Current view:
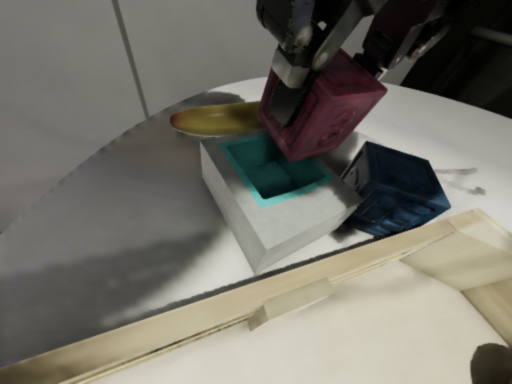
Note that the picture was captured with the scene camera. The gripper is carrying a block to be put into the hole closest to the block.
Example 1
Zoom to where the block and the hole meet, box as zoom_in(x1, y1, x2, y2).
zoom_in(170, 20, 390, 240)
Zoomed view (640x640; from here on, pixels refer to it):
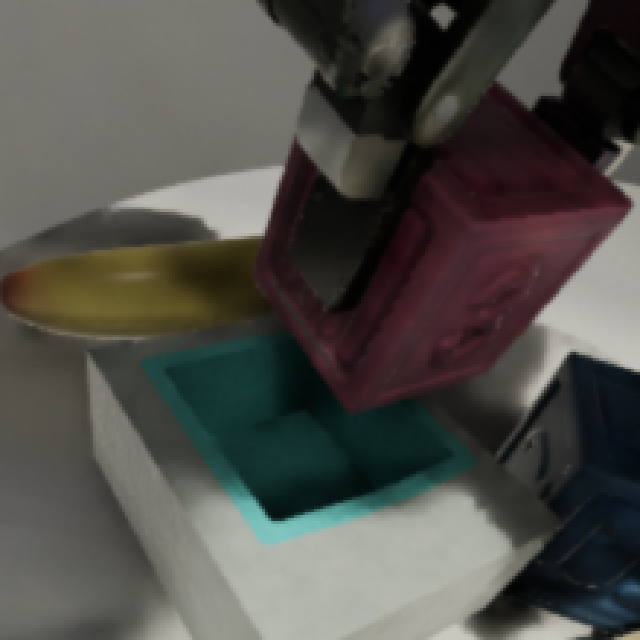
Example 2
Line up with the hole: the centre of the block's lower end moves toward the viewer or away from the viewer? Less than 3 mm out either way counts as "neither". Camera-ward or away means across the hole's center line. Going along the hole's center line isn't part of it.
toward
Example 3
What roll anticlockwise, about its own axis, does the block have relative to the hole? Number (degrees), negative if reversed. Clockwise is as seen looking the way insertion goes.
0.9
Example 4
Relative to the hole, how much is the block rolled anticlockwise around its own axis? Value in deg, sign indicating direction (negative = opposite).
0.9
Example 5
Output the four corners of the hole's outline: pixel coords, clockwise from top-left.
(160, 366), (330, 332), (459, 459), (275, 528)
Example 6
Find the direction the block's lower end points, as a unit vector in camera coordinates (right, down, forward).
[-0.26, 0.50, 0.83]
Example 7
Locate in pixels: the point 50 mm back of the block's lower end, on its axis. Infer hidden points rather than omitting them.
(471, 148)
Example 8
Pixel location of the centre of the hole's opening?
(307, 412)
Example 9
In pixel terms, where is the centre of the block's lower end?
(368, 327)
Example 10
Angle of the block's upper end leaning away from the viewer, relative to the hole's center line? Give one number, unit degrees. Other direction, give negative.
-6.9
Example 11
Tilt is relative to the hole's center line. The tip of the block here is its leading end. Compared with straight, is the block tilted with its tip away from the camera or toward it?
It's tilted with its tip away from the camera.
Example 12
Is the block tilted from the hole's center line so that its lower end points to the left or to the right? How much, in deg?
left, 8.4 degrees
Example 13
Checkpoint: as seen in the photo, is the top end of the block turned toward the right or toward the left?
right
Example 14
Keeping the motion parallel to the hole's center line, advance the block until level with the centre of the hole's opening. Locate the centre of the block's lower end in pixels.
(358, 356)
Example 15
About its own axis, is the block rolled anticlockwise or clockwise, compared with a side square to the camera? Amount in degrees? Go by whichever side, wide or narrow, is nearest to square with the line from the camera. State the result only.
clockwise, 34.6 degrees
